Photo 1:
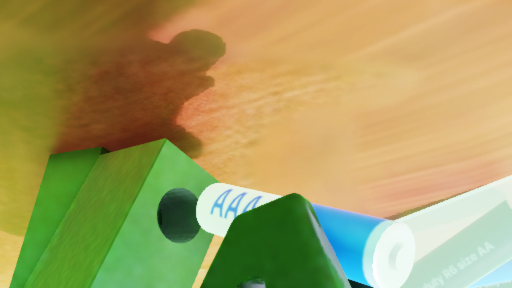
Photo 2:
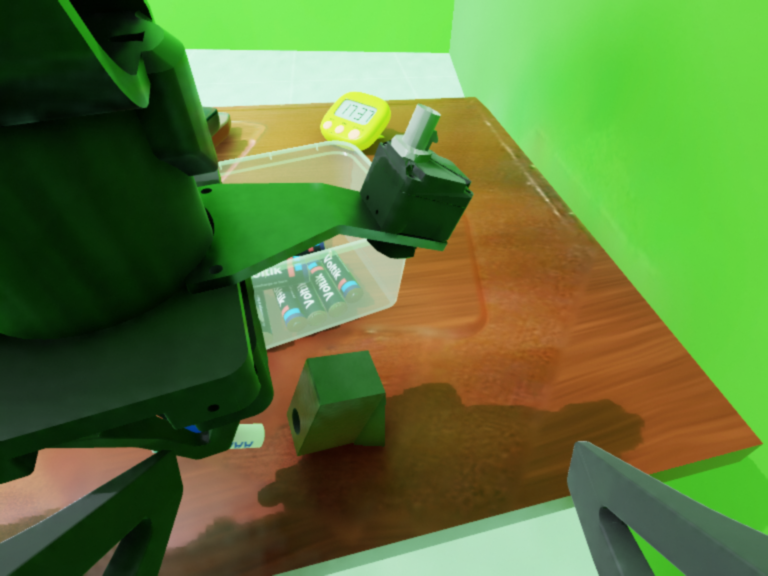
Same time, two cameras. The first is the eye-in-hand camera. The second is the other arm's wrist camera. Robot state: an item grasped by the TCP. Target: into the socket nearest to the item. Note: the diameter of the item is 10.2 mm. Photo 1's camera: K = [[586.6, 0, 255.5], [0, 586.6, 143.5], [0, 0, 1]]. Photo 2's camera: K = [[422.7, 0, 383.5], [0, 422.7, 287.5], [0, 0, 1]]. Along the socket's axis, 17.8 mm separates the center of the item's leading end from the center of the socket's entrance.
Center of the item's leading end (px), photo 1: (215, 207)
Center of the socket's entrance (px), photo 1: (180, 215)
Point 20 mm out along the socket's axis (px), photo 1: (238, 209)
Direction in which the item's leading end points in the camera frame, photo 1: [-0.65, -0.08, 0.76]
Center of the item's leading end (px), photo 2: (261, 435)
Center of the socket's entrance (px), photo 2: (296, 421)
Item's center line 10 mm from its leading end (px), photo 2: (239, 436)
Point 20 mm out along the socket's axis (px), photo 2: (254, 430)
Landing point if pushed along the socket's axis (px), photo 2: (298, 427)
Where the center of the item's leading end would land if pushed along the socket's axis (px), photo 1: (164, 212)
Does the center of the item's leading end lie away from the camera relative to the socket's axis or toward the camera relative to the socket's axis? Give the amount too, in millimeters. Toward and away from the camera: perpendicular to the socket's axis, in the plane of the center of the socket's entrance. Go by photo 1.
Toward, 4.2 mm
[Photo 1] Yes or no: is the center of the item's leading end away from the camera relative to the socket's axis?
No
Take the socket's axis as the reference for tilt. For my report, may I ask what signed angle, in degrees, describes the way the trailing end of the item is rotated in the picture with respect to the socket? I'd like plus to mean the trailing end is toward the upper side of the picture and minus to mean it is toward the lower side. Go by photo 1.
-13°
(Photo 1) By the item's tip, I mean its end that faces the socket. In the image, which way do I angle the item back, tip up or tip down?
Tip down
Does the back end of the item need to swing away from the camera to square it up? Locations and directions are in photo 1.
Yes
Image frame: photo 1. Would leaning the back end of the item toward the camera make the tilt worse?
Yes
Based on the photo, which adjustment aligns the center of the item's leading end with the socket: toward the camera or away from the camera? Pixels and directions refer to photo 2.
Away
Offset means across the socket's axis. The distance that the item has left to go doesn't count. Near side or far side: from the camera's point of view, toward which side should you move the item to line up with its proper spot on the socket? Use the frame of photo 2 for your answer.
Far side
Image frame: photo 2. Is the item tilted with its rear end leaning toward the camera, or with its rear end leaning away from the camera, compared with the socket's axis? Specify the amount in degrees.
Toward, 10°
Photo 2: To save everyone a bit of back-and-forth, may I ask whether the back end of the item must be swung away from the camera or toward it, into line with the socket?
Away
